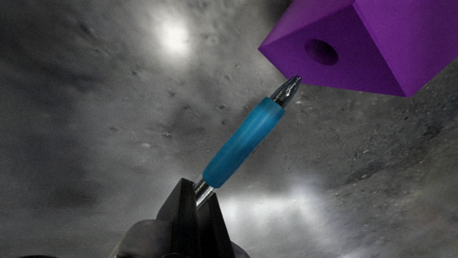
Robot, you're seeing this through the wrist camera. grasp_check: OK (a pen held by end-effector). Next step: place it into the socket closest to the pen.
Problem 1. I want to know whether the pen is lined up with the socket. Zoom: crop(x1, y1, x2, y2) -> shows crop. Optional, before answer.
crop(180, 0, 370, 190)
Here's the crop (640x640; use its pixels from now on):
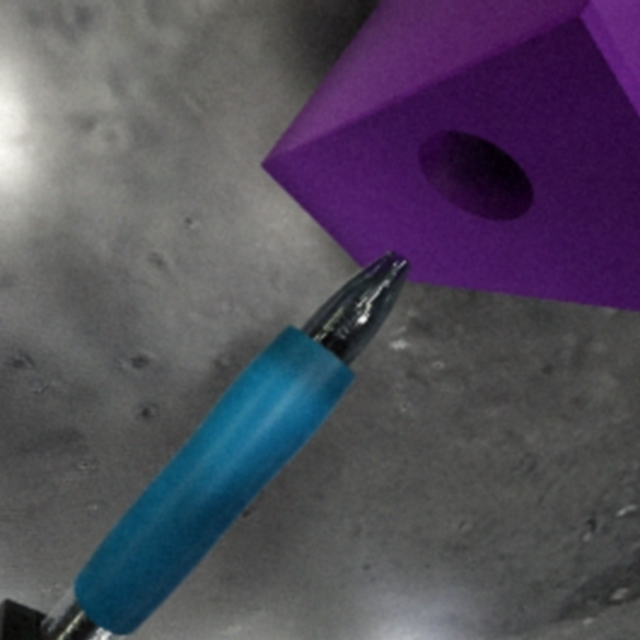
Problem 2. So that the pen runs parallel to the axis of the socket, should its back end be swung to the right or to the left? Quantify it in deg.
left, 1°
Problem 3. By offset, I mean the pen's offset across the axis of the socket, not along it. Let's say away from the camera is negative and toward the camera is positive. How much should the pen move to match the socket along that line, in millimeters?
-4.7 mm
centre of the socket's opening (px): (471, 178)
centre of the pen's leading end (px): (399, 259)
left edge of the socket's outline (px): (421, 144)
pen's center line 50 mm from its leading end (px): (126, 581)
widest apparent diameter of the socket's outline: 126 px
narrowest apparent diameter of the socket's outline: 72 px
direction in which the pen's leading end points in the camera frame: [0.60, -0.76, -0.23]
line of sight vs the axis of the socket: 64°
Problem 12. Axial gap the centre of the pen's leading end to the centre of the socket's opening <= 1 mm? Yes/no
no
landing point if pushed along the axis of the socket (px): (488, 156)
